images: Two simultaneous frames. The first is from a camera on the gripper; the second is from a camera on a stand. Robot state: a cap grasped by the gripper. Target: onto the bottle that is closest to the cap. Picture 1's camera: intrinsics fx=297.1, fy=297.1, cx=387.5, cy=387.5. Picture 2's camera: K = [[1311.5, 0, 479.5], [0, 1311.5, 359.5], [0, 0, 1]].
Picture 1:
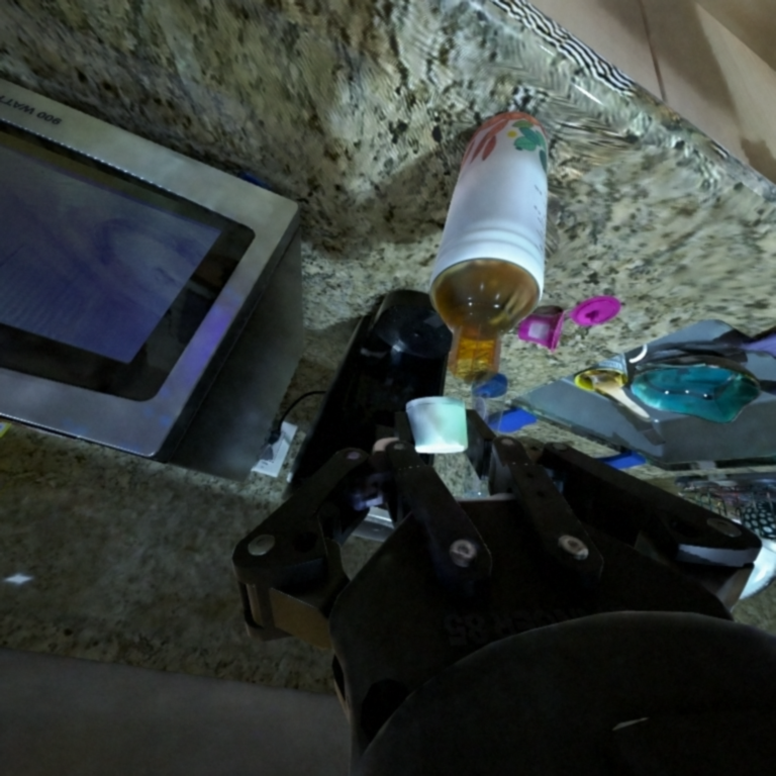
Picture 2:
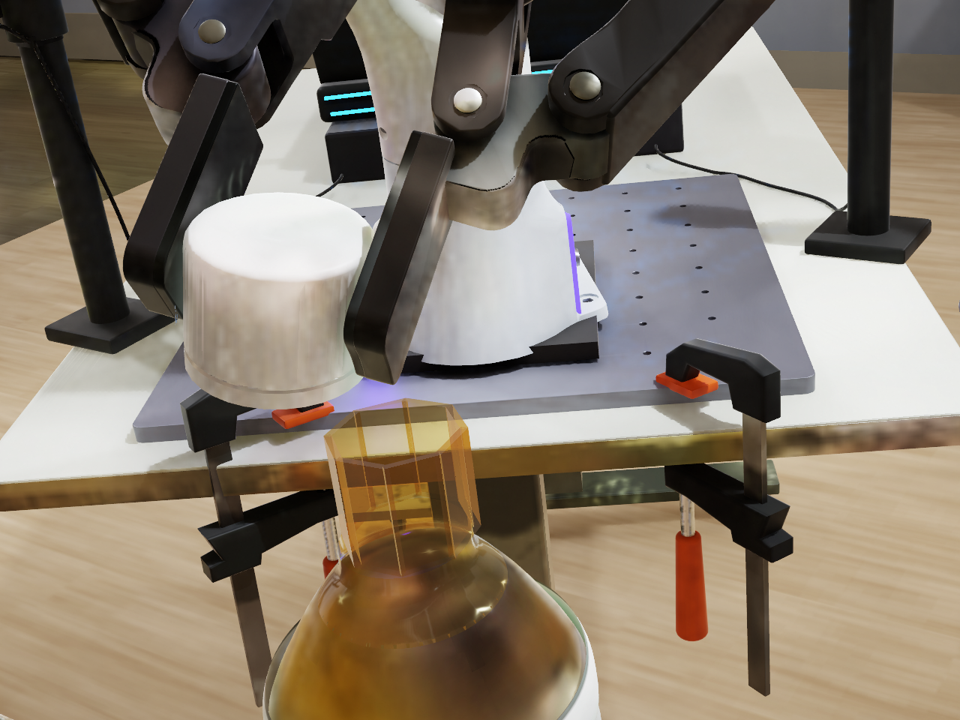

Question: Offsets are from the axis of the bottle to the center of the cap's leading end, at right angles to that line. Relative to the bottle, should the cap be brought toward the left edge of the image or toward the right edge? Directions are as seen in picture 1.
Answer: It should be brought toward the right edge.
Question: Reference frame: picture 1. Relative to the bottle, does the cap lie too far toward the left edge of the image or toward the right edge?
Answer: It lies too far toward the left edge.
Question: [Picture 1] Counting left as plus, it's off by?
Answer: 16.3 mm
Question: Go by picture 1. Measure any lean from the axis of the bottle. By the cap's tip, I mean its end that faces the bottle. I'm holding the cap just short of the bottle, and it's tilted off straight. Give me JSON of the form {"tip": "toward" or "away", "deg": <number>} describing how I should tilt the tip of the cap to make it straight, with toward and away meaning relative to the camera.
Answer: {"tip": "away", "deg": 7}
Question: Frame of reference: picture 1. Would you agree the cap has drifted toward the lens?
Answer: No
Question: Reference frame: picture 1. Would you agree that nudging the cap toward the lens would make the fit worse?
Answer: No
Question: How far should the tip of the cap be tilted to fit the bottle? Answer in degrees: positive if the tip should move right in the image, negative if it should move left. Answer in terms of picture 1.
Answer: +12°
